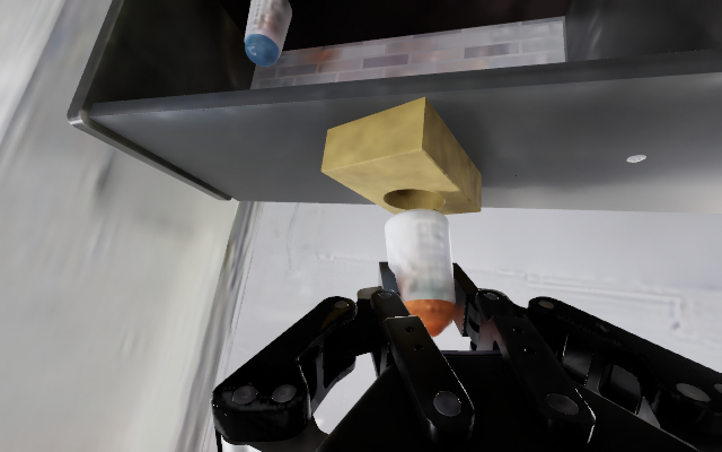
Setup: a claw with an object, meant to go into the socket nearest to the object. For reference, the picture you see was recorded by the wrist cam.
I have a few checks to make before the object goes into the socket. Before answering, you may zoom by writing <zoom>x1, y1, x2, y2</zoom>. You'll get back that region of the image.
<zoom>320, 110, 570, 360</zoom>
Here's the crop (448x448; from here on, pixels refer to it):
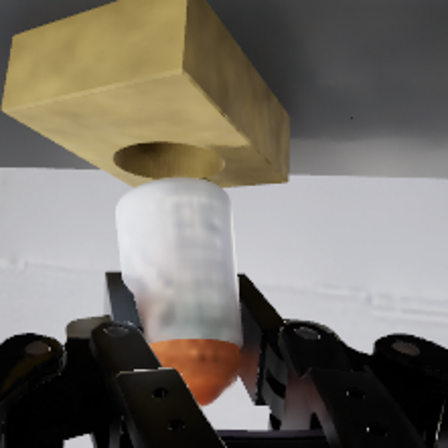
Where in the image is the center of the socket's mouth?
[167, 163]
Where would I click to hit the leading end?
[171, 202]
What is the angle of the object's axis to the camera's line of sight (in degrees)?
62 degrees
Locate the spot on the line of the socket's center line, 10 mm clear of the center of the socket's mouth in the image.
[165, 191]
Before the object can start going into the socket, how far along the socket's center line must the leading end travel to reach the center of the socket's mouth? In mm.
15.4 mm
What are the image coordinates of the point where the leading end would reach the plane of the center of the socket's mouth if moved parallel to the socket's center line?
[175, 156]
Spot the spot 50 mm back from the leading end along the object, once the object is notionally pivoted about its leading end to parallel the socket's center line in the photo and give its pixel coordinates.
[159, 368]
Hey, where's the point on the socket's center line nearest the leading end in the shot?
[164, 207]
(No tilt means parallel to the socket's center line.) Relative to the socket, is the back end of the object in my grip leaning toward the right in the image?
Yes
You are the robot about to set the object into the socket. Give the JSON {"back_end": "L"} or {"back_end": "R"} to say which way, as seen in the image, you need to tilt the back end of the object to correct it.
{"back_end": "L"}
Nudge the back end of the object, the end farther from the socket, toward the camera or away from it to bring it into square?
Away from it
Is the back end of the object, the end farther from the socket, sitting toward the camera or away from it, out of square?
Toward the camera
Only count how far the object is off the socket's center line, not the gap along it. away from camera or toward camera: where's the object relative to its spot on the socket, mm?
toward camera, 6.7 mm
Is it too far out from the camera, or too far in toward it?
Too far in toward the camera, 6.7 mm.
